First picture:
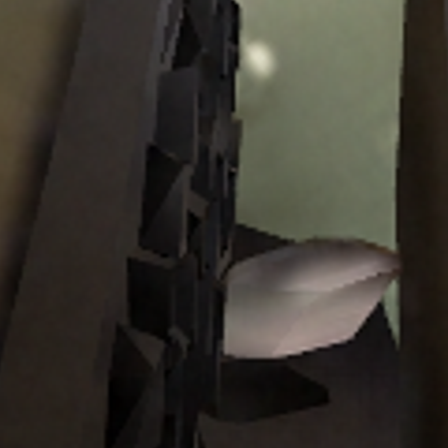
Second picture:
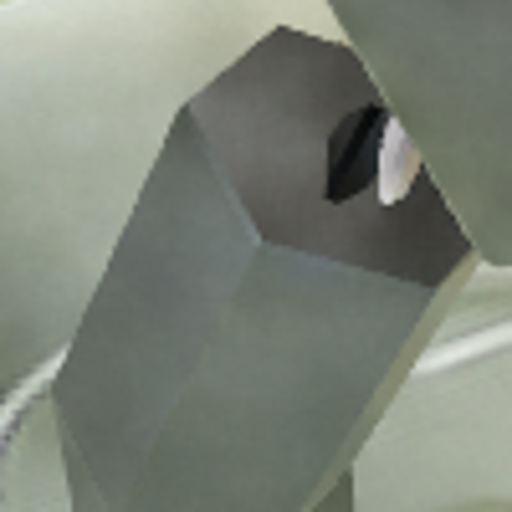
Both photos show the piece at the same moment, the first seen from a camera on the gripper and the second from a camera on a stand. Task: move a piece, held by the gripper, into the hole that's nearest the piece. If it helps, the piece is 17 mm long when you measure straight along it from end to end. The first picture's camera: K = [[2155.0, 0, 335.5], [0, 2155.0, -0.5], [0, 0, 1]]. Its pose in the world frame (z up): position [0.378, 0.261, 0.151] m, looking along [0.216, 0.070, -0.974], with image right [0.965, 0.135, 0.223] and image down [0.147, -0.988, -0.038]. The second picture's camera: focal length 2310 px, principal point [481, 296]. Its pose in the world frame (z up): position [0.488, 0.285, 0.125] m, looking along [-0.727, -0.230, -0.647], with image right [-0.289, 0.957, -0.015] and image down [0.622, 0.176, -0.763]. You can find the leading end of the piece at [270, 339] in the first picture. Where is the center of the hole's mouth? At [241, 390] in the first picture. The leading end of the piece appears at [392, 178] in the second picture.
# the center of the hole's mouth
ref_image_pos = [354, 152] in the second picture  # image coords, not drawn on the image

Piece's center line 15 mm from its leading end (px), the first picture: [319, 267]
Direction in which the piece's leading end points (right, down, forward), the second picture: [-0.29, 0.74, 0.61]
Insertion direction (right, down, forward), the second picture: [-0.40, 0.61, 0.68]
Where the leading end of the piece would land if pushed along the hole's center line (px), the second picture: [387, 186]
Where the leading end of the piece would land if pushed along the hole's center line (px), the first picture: [266, 344]

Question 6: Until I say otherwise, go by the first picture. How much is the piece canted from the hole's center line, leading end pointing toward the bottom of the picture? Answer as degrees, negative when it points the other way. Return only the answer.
-8

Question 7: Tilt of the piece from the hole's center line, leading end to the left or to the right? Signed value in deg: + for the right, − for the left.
+6

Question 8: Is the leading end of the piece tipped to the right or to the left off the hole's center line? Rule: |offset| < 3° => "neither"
Right

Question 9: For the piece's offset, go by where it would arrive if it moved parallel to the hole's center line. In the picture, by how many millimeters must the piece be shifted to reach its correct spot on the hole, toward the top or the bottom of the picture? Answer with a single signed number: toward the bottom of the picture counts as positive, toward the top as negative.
+2 mm

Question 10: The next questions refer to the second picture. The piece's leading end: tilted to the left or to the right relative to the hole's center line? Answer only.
Right

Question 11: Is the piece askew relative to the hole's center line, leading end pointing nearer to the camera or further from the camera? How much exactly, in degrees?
Nearer, 6°

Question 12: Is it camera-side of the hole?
Yes.
